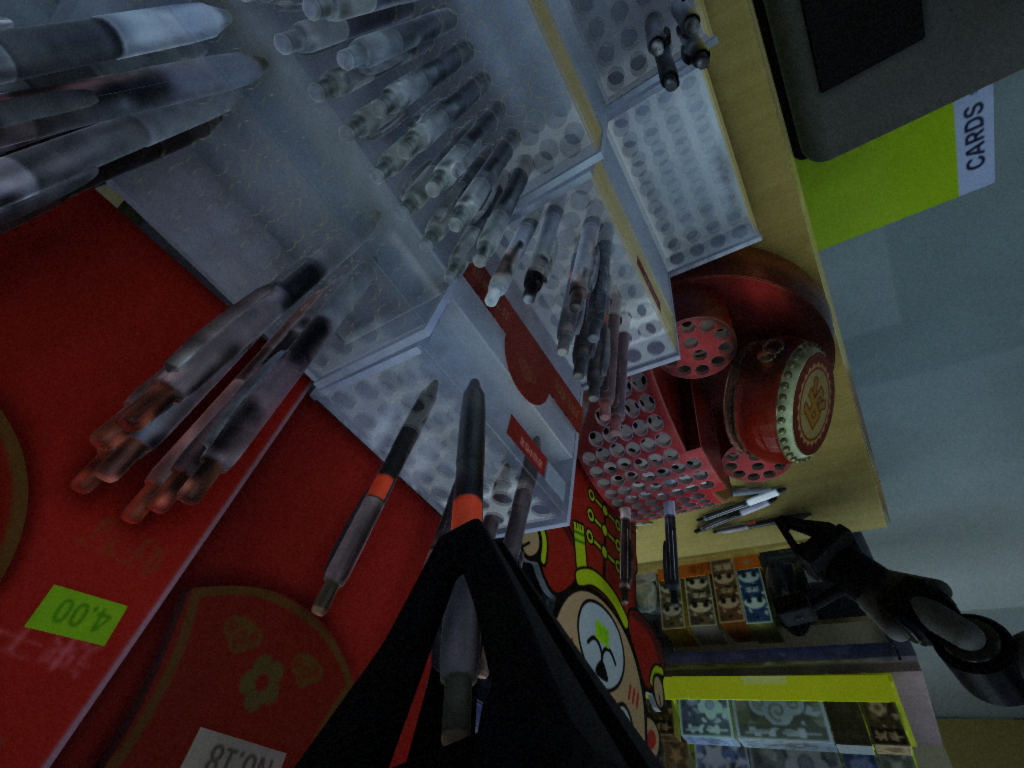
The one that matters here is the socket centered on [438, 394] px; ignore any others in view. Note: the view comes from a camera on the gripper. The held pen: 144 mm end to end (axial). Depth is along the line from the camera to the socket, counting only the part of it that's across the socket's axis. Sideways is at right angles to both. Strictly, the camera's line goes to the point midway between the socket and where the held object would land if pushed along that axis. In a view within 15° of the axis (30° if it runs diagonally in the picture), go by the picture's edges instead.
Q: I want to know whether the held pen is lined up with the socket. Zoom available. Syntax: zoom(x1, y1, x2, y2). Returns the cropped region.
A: zoom(370, 320, 520, 470)
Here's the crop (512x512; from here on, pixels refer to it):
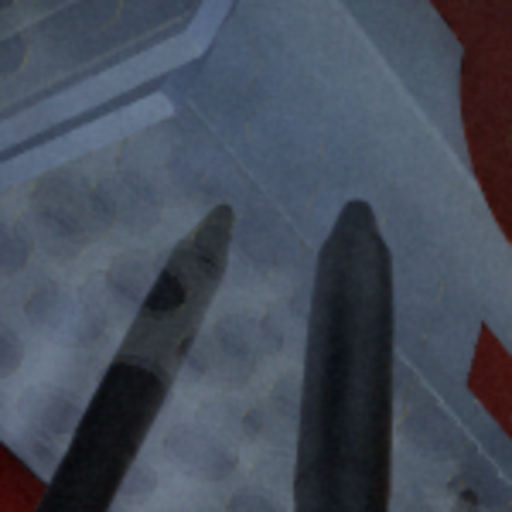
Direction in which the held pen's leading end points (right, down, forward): [-0.04, -0.55, 0.84]
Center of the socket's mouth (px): (232, 255)
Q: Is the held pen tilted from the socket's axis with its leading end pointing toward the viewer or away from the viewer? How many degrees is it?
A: Away, 12 deg
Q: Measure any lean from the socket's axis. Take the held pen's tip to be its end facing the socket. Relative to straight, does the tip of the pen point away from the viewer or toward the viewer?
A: away
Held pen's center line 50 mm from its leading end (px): (344, 447)
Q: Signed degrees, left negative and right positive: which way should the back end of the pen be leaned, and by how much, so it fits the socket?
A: -8°
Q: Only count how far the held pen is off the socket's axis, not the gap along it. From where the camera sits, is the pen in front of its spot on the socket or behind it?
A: in front
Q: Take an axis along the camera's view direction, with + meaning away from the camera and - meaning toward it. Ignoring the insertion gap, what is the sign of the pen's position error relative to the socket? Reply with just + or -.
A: -
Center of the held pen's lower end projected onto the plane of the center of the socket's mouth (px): (360, 197)
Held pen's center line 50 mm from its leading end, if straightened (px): (259, 486)
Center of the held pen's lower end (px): (357, 206)
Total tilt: 14 deg
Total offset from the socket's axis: 24.6 mm
